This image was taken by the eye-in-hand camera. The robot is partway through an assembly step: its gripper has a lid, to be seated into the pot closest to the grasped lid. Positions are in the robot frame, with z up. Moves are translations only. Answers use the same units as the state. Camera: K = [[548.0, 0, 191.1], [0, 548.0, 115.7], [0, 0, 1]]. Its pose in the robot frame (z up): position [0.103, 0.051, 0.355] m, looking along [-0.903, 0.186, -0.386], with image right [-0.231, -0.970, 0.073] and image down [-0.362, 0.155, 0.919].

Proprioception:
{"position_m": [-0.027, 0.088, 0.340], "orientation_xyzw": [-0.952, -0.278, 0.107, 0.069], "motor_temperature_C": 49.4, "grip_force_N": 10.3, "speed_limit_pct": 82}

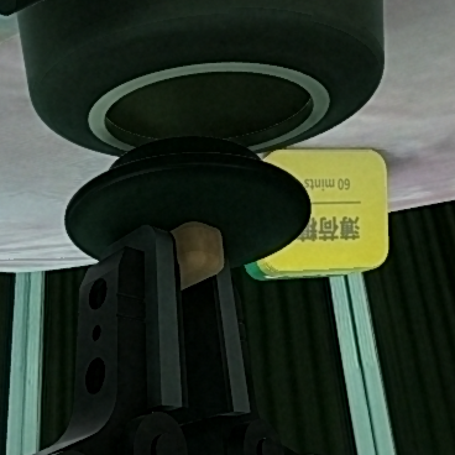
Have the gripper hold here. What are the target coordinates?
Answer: [-0.027, 0.088, 0.340]
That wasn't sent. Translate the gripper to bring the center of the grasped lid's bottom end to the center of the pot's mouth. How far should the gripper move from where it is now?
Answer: [0.012, -0.010, -0.011]
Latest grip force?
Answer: 10.3 N
